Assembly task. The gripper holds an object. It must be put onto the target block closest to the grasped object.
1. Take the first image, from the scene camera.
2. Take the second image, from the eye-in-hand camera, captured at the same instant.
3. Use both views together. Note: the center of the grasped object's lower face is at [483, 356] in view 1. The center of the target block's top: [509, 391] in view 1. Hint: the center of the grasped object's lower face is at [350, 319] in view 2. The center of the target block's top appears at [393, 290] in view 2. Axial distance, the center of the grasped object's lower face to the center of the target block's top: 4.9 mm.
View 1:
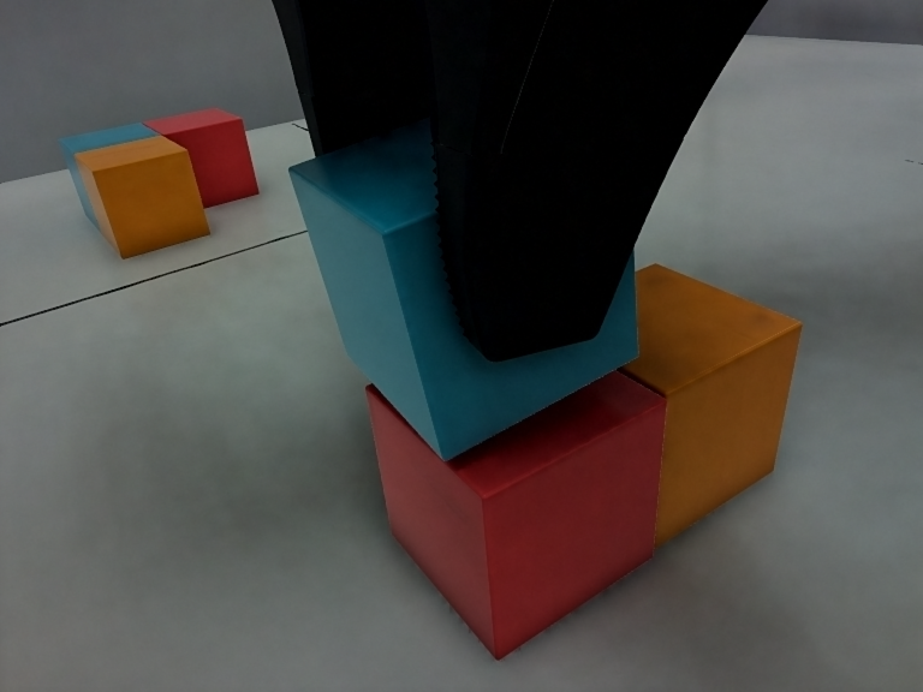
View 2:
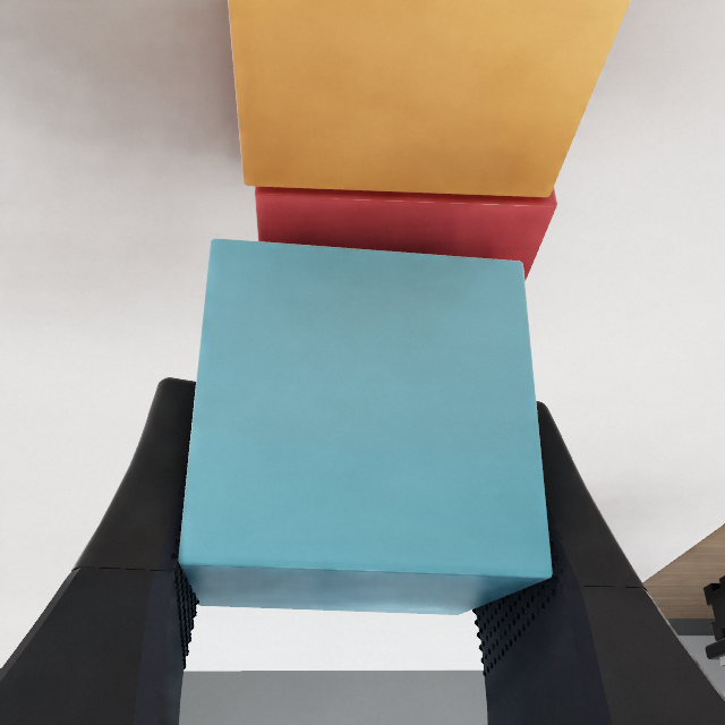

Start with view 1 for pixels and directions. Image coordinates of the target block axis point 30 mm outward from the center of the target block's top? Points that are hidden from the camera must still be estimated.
[501, 239]

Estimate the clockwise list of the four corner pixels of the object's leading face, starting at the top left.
[346, 356], [511, 280], [640, 357], [444, 464]

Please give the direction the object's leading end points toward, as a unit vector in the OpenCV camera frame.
[0.18, 0.82, 0.55]

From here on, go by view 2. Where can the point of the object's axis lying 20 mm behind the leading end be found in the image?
[349, 447]

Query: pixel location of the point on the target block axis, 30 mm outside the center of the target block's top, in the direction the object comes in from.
[400, 474]

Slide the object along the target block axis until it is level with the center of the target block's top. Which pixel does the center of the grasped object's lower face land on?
[350, 292]

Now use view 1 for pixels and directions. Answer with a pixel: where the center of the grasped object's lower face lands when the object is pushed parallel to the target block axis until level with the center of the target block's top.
[485, 378]

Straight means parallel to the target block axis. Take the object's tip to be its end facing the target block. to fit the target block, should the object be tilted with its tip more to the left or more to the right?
left

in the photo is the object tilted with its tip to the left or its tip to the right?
right

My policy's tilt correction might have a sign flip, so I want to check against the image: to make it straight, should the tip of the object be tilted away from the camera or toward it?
The tip should be tilted toward the camera.

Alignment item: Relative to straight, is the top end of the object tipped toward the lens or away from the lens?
The top end is tipped 3° toward the lens.

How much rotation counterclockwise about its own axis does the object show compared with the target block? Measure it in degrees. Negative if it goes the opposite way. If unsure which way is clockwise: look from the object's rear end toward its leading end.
-4

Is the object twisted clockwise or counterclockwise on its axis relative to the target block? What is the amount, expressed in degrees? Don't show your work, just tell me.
4° clockwise

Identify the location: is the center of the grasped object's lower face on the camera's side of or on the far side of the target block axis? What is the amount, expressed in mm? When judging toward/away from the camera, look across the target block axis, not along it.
5 mm to the far side

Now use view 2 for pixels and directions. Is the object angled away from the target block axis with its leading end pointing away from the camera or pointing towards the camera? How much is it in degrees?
7° towards

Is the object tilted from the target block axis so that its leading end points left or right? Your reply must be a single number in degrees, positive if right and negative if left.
1
